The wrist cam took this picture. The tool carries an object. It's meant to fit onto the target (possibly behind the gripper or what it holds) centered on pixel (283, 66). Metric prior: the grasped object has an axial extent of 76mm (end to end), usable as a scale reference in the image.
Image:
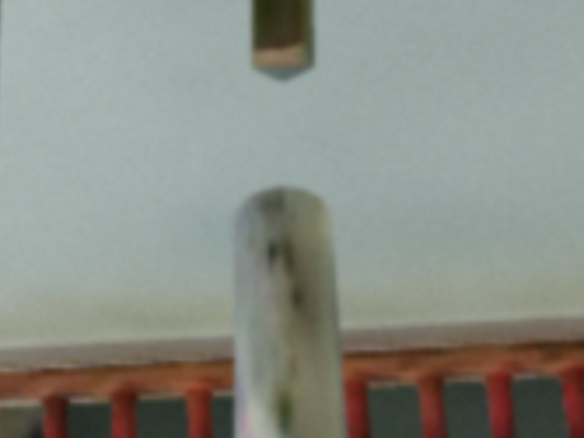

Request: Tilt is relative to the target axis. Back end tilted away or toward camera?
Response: toward
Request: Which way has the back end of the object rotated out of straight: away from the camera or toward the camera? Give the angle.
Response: Toward the camera, 20°
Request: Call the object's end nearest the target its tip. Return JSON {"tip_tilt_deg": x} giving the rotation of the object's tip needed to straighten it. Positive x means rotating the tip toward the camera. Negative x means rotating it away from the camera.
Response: {"tip_tilt_deg": 20}
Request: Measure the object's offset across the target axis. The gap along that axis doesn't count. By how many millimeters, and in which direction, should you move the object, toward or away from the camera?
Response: 3.1 mm toward the camera
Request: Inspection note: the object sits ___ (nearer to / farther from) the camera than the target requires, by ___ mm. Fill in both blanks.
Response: Farther from, 3.1 mm
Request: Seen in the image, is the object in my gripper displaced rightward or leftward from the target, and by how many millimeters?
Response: Leftward, 0.9 mm
